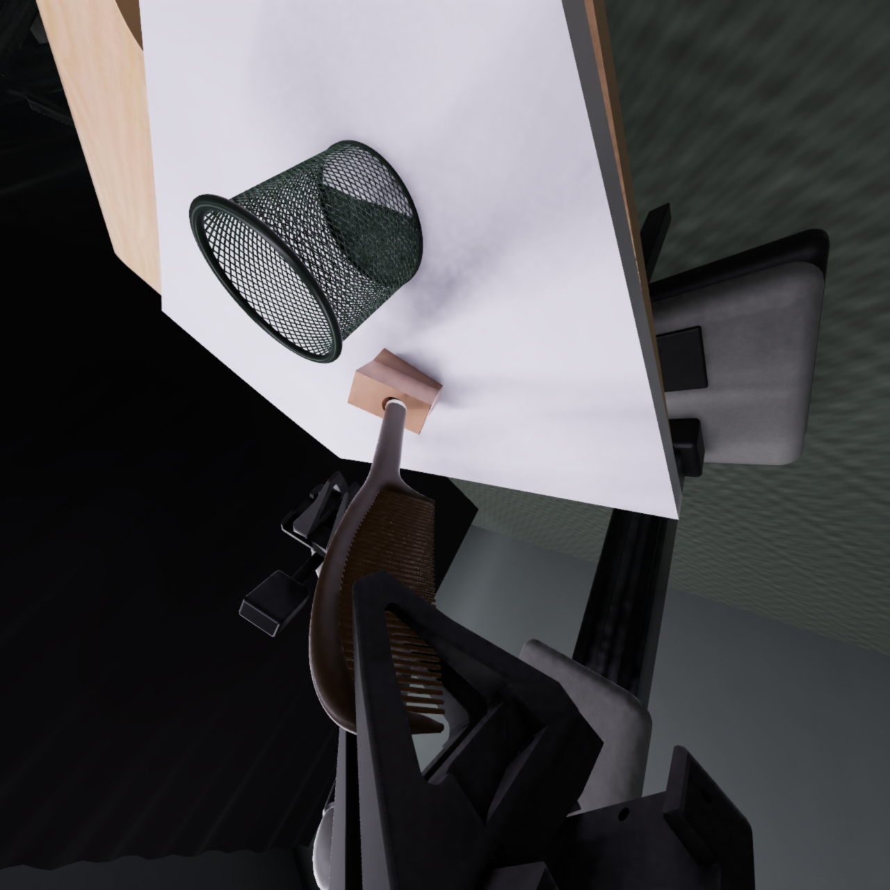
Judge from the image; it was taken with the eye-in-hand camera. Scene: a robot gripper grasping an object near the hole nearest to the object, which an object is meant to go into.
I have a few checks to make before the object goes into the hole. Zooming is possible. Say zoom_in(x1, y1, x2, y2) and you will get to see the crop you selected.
zoom_in(340, 370, 440, 470)
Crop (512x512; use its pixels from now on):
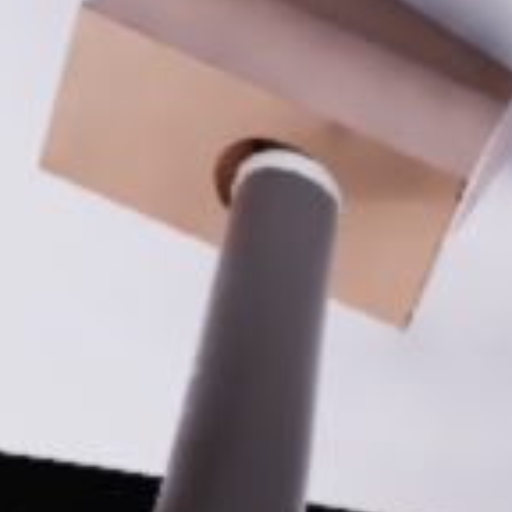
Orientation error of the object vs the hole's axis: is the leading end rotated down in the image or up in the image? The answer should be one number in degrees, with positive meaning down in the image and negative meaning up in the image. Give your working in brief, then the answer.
Leading end at (290, 184)
50 mm back along its center line: (263, 328)
If it were straight, that would be at (193, 303)
The difference has a component of 25.2 px down in the image
At about 6.07 px/mm, that's 25.2 / 6.07 = 4.2 mm
Its back end leans asin(4.2 / 50) = 5° that way, so its leading end points up in the image
Answer: -5
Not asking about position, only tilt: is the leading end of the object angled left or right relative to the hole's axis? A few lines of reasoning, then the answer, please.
Leading end at (290, 184)
50 mm back along its center line: (263, 328)
If it were straight, that would be at (193, 303)
The difference has a component of 64.8 px right
At about 6.47 px/mm, that's 64.8 / 6.47 = 10.0 mm
Its back end leans asin(10.0 / 50) = 12° that way, so its leading end points left
Answer: Left
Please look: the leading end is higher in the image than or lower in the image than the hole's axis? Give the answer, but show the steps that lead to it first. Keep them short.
Leading end at (290, 184), hole at (277, 193)
Gap along the axis ≈ 11.8 mm
Pushed straight in, it lands at (309, 161)
Its miss has a component of 33.3 px up in the image
Scale that way ≈ 5.08 px/mm
Offset = 33.3 / 5.08 = 6.6 mm
Answer: Higher
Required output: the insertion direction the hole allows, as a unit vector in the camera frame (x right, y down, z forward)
[0.14, -0.47, 0.87]
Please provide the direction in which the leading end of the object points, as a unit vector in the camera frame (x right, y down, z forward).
[-0.06, -0.55, 0.84]
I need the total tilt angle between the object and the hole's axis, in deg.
13
